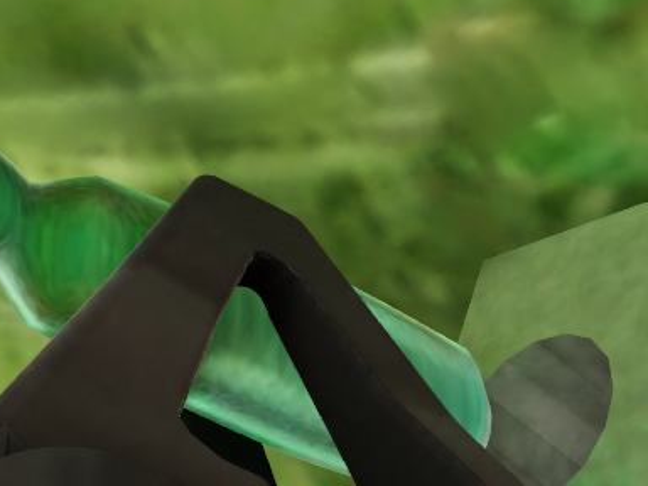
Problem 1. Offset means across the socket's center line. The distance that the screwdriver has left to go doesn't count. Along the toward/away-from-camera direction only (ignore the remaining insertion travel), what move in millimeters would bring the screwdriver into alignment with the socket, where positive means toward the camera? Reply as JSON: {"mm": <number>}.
{"mm": 1.1}
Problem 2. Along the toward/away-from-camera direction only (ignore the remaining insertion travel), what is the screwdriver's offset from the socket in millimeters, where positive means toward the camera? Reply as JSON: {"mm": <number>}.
{"mm": -1.1}
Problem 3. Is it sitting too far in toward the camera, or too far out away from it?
Too far out away from it
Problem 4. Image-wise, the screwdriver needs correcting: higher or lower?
Higher
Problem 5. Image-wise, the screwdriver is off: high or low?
Low
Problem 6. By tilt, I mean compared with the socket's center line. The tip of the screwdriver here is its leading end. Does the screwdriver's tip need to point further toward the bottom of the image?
Yes
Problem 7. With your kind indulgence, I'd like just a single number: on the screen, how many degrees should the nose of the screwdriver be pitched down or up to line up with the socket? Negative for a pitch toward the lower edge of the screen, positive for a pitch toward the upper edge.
-11°
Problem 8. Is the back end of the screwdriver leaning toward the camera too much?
Yes
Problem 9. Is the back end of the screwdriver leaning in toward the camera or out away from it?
toward
